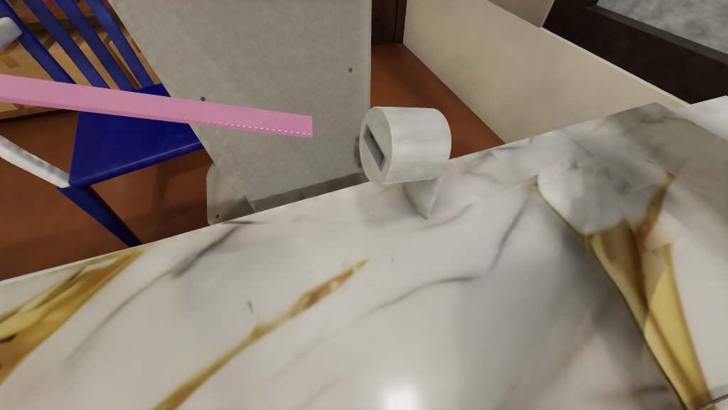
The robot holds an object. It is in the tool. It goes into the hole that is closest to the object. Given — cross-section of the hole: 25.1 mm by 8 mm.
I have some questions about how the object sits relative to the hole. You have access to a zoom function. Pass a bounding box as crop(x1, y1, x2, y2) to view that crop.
crop(180, 0, 440, 260)
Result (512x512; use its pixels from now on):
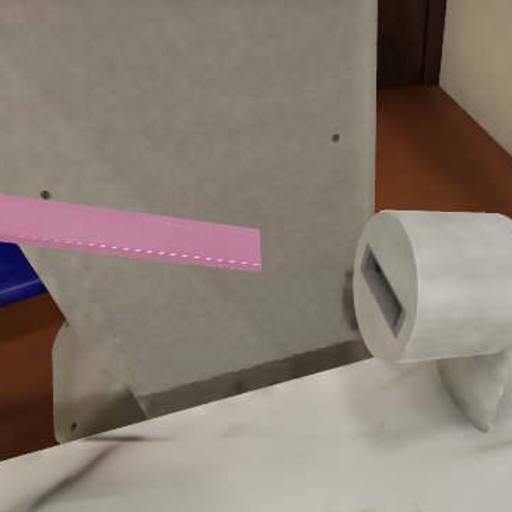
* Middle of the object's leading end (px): [260, 249]
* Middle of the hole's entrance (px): [381, 289]
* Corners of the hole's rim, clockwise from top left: [369, 248], [402, 309], [393, 332], [362, 272]
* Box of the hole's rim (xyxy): [362, 248, 402, 332]
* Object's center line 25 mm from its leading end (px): [155, 236]
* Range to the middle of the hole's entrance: 14.4 cm
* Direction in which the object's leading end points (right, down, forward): [0.97, 0.06, 0.24]
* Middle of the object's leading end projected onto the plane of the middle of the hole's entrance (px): [374, 249]
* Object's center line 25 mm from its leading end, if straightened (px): [154, 250]

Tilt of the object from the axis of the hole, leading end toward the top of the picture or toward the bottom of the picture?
Down

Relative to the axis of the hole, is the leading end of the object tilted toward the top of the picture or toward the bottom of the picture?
Down

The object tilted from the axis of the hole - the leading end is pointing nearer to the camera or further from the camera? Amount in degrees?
11° nearer

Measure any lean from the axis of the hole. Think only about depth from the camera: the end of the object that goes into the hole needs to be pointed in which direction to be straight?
Away from the camera

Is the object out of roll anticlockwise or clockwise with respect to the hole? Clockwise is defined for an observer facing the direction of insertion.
Anticlockwise

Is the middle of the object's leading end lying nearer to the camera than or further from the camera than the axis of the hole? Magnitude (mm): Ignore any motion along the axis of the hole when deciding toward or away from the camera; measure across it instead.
4.2 mm further

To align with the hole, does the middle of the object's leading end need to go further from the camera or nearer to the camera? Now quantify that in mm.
4.2 mm nearer
